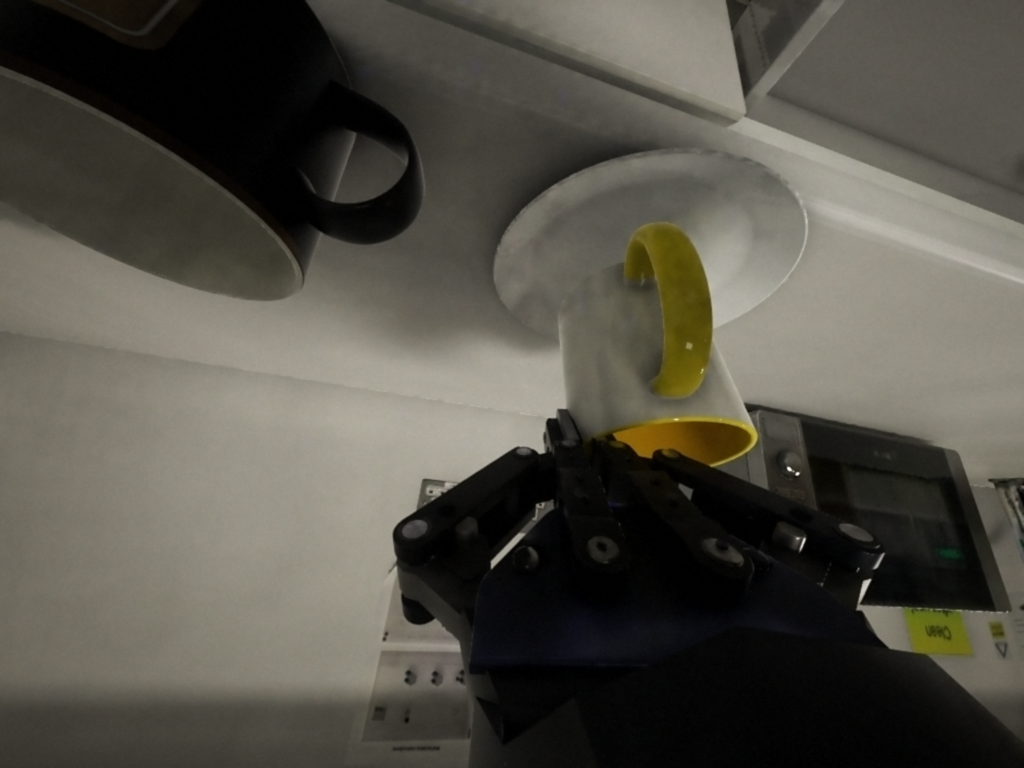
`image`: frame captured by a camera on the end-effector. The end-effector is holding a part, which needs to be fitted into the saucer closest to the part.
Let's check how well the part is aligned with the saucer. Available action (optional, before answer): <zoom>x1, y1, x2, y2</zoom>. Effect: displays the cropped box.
<zoom>370, 0, 990, 620</zoom>
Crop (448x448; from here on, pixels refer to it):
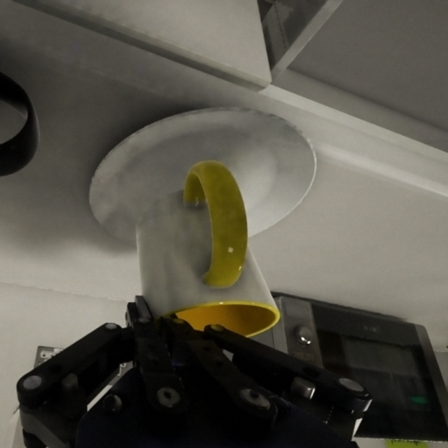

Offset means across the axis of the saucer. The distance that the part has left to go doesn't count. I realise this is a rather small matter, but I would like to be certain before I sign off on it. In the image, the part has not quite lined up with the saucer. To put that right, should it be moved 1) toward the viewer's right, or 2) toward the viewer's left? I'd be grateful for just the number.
1

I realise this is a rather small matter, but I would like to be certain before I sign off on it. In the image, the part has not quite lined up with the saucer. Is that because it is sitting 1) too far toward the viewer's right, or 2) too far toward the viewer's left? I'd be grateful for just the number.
2

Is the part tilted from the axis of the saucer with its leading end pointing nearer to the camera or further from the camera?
further

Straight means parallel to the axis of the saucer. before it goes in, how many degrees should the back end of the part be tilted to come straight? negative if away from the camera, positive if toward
-11°

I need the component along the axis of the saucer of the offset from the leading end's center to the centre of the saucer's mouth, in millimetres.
28

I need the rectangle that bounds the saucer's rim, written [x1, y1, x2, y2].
[91, 113, 309, 249]

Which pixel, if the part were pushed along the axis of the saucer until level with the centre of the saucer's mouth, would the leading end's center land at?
(180, 199)

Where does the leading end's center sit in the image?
(180, 225)

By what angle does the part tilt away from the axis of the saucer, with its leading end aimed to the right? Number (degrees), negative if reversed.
-10

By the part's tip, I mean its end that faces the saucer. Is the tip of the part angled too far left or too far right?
Too far left

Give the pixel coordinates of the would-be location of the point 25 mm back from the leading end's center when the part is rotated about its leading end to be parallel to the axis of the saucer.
(181, 250)

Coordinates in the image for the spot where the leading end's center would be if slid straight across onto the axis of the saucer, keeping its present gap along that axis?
(184, 233)

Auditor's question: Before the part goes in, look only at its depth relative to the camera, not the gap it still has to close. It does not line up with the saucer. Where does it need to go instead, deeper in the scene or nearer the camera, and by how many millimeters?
Deeper in the scene, 14 mm

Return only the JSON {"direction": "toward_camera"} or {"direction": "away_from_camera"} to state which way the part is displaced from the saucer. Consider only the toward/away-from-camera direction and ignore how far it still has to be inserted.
{"direction": "toward_camera"}

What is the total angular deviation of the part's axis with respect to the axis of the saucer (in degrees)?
15
